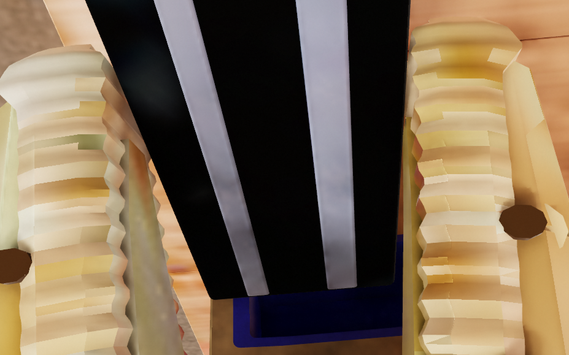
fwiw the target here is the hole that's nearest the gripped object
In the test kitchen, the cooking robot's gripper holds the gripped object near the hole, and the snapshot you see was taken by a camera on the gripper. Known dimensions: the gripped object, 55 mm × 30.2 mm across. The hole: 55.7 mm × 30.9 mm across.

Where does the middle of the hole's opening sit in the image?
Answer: (335, 288)
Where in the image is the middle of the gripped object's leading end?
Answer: (299, 251)
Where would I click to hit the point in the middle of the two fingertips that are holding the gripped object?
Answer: (262, 33)
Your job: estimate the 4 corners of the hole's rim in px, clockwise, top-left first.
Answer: (248, 254), (413, 240), (430, 324), (249, 339)
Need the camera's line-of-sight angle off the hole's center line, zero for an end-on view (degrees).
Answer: 29°
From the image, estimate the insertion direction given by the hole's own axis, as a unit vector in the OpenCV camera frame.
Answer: [0.06, 0.61, 0.79]
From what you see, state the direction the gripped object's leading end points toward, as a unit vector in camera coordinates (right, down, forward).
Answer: [0.09, 0.59, 0.80]
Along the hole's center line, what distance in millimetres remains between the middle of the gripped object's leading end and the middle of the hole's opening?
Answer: 16 mm
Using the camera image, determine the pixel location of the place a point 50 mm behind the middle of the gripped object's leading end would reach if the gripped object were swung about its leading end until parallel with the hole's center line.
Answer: (287, 143)
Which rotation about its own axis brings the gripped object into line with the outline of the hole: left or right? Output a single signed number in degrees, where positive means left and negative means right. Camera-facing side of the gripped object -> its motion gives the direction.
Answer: -1
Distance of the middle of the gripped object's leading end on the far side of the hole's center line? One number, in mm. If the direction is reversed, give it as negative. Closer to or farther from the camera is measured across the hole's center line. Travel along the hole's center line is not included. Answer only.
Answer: 5
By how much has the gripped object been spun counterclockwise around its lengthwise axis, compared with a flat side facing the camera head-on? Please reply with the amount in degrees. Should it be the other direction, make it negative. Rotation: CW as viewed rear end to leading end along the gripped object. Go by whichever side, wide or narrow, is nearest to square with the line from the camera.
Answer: -5
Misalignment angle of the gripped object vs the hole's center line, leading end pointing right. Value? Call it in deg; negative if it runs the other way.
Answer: 1
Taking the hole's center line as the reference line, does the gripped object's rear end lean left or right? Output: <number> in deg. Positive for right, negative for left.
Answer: -1
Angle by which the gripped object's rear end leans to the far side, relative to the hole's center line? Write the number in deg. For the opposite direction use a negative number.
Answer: -1
